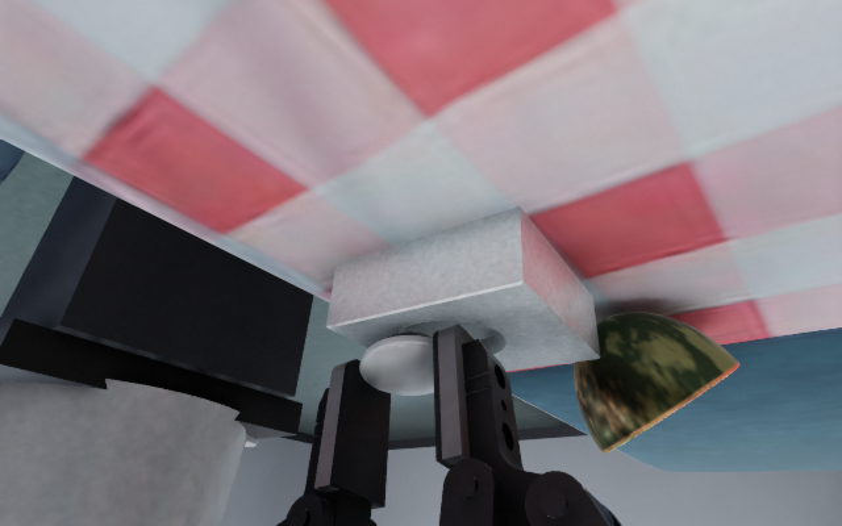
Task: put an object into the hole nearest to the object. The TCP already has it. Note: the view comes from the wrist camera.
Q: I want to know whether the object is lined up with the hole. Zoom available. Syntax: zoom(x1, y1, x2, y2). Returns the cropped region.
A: zoom(220, 140, 590, 510)
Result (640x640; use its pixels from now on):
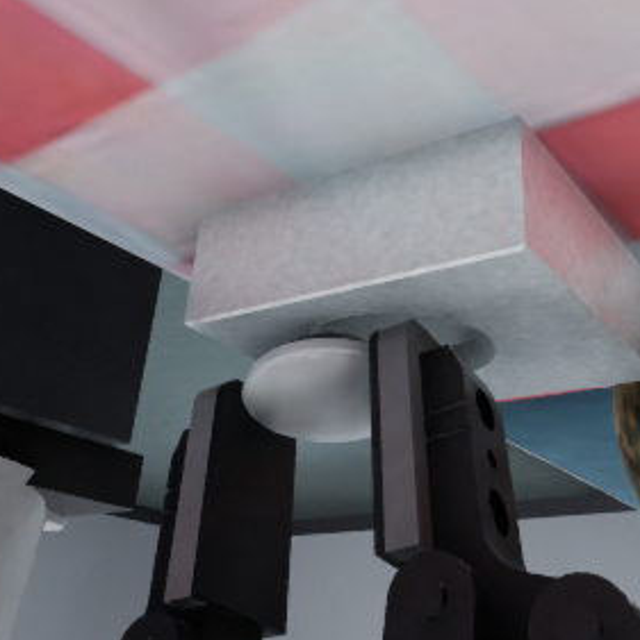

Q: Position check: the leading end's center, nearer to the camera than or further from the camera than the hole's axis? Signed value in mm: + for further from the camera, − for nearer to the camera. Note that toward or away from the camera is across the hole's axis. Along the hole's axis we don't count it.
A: +2

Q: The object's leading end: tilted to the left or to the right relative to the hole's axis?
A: left

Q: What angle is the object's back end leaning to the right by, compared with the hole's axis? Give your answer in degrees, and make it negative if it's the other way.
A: +3

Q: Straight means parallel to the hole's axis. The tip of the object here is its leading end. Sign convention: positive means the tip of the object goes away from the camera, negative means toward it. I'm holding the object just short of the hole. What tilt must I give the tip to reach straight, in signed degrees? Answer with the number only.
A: -13

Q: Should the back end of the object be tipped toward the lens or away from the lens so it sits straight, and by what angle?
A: Away from the lens, 13°

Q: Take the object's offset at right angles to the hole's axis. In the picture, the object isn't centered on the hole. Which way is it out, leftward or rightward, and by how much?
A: Leftward, 12 mm
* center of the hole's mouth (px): [400, 350]
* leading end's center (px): [329, 363]
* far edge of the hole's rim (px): [395, 380]
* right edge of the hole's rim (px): [495, 355]
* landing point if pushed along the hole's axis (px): [330, 350]
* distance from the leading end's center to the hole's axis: 12 mm
